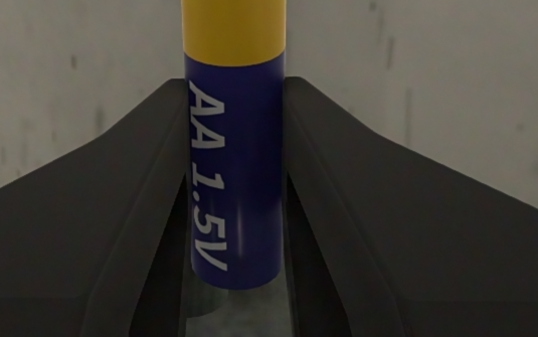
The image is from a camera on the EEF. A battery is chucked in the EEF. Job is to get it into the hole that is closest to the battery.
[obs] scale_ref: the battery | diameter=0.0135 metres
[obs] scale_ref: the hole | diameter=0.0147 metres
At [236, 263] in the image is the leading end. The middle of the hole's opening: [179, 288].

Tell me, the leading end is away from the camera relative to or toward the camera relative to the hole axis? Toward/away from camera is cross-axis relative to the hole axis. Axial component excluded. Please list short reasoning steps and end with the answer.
Leading end at [236, 263], hole at [179, 288]
Gap along the axis ≈ 3.4 mm
Pushed straight in, it lands at [234, 282]
Its miss has a component of 10.5 px away from the camera
Scale that way ≈ 3.77 px/mm
Offset = 10.5 / 3.77 = 2.8 mm
Answer: Away
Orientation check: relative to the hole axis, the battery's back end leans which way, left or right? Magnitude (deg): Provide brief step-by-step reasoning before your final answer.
Leading end at [236, 263]
30 mm back along its center line: [234, 84]
If it were straight, that would be at [252, 79]
The difference has a component of 18.2 px left
At about 7.33 px/mm, that's 18.2 / 7.33 = 2.5 mm
Its back end leans asin(2.5 / 30) = 5° that way, so its leading end points right
Answer: 5° left
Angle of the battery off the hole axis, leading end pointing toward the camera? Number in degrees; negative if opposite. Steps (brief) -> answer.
If it were straight, the battery would be seen about 57° from end-on
It's seen about 54° from end-on
Its back end leans 57 - 54 = 3° toward the camera, so its leading end points away from the camera
Answer: -3
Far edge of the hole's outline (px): [182, 261]
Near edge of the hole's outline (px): [175, 317]
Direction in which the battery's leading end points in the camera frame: [0.06, 0.89, 0.45]
